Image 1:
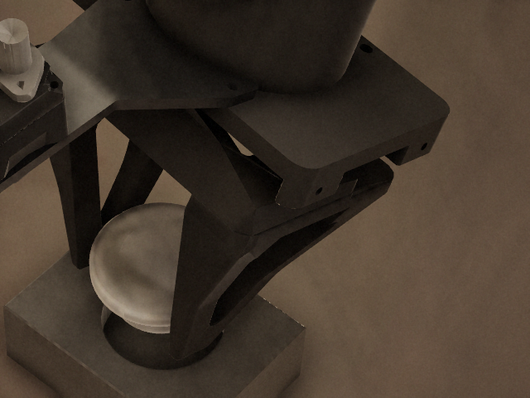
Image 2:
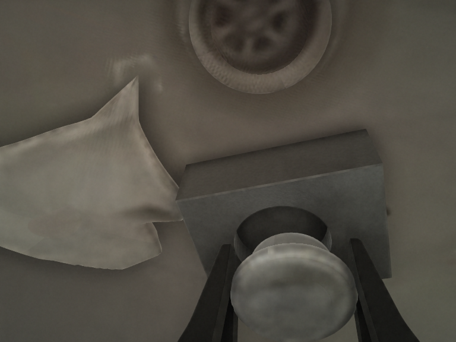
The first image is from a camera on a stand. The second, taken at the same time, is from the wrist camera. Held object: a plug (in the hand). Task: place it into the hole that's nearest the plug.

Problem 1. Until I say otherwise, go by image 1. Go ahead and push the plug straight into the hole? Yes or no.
No. Swing the plug's tail end 2° to the right and 3° further from the camera, pivoting on its leading end. Move the plug 3 mm nearer to the camera. Then push it straight in.
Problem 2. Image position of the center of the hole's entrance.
(163, 318)
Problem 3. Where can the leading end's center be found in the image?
(161, 290)
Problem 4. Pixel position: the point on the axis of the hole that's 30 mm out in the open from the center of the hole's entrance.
(165, 257)
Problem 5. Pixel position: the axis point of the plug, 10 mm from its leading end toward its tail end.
(161, 272)
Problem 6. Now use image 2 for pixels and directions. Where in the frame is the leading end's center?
(291, 265)
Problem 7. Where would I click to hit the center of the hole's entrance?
(282, 244)
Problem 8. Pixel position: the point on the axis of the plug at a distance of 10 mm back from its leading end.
(292, 285)
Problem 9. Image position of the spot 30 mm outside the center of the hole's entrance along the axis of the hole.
(286, 308)
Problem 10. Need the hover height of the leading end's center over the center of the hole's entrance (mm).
10
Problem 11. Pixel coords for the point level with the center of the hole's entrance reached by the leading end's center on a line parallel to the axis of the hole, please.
(289, 247)
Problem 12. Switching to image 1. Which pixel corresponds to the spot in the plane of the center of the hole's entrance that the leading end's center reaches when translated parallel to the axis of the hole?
(161, 310)
